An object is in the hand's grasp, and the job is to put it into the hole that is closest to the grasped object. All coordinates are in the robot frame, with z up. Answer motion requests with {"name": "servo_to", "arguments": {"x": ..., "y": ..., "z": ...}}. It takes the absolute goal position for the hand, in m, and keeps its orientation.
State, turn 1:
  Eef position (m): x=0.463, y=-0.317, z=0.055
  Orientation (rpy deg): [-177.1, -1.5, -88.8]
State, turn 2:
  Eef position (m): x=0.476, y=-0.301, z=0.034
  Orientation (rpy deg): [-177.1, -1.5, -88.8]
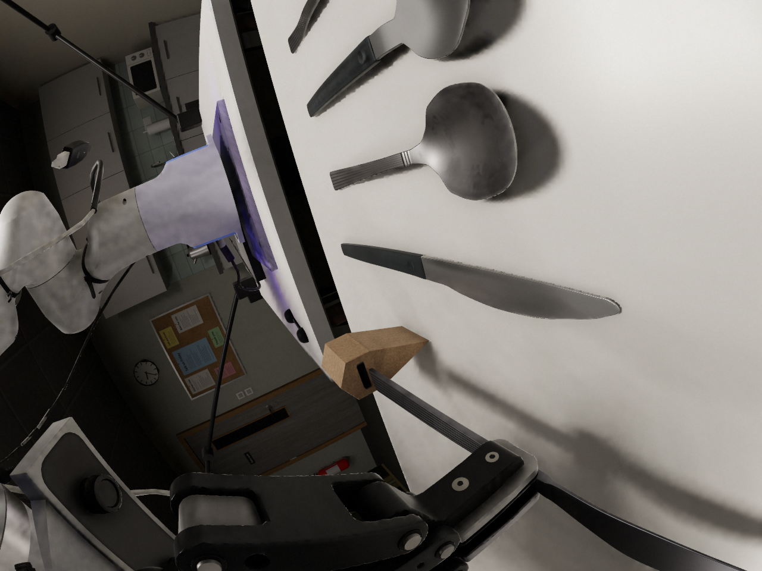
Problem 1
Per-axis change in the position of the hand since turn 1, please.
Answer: x=0.013, y=0.016, z=-0.021
